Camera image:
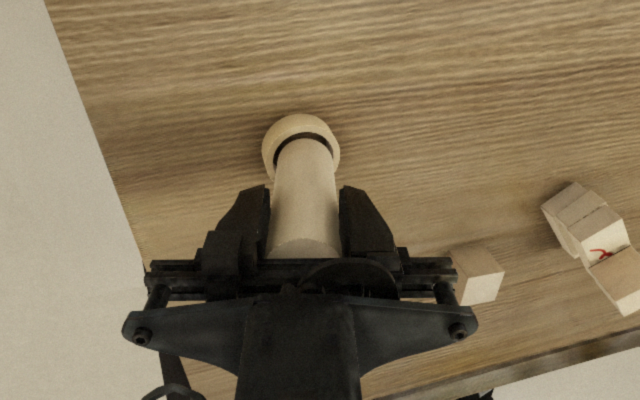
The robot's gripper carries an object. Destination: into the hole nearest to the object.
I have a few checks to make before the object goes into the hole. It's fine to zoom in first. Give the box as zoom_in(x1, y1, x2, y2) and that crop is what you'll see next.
zoom_in(220, 80, 450, 310)
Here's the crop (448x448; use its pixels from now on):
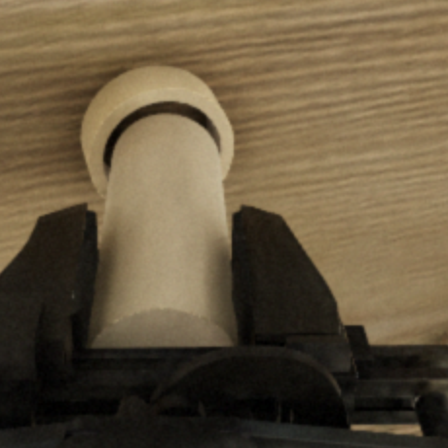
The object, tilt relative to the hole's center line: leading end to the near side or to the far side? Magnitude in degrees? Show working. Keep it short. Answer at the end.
Leading end at [166, 163]
50 mm back along its center line: [164, 259]
If it were straight, that would be at [215, 275]
The difference has a component of 30.1 px to the near side
At about 3.45 px/mm, that's 30.1 / 3.45 = 8.7 mm
Its tail end leans asin(8.7 / 50) = 10° that way, so its leading end points to the far side
Answer: Far side, 10 deg
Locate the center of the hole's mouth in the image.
[162, 156]
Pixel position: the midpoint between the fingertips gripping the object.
[163, 249]
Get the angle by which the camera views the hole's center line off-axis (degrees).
33 deg
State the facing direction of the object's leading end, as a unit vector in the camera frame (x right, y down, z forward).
[-0.02, -0.49, 0.87]
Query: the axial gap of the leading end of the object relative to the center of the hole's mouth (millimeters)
4.3 mm
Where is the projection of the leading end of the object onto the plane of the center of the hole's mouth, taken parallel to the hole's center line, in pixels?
[162, 155]
